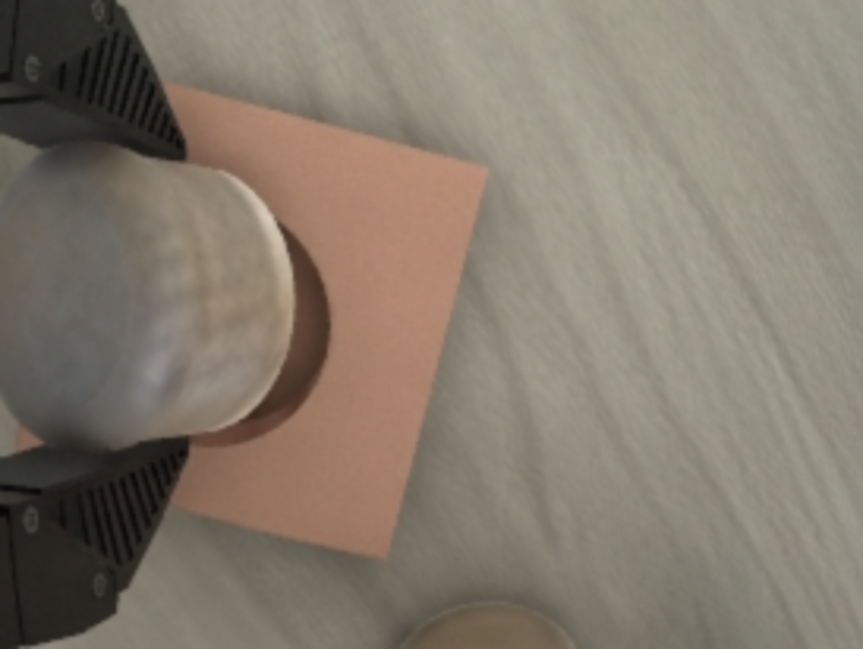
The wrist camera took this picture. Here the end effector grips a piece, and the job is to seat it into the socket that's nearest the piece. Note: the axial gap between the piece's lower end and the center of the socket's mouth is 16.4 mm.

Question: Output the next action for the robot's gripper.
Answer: Swing the piece's back end 31° right and 5° down in the image, pivoting on its leading end. Move the piece 8 mm down in the image. Then guide it straight in.
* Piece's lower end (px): (190, 299)
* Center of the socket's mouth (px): (203, 323)
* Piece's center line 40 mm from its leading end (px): (65, 297)
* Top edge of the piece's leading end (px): (197, 167)
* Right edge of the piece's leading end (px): (297, 300)
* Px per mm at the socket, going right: 3.7
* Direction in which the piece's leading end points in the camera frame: [0.40, 0.10, 0.91]
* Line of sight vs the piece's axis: 42°
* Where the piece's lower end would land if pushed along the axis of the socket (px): (202, 292)
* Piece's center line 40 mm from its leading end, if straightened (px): (152, 320)
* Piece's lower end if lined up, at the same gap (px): (191, 332)
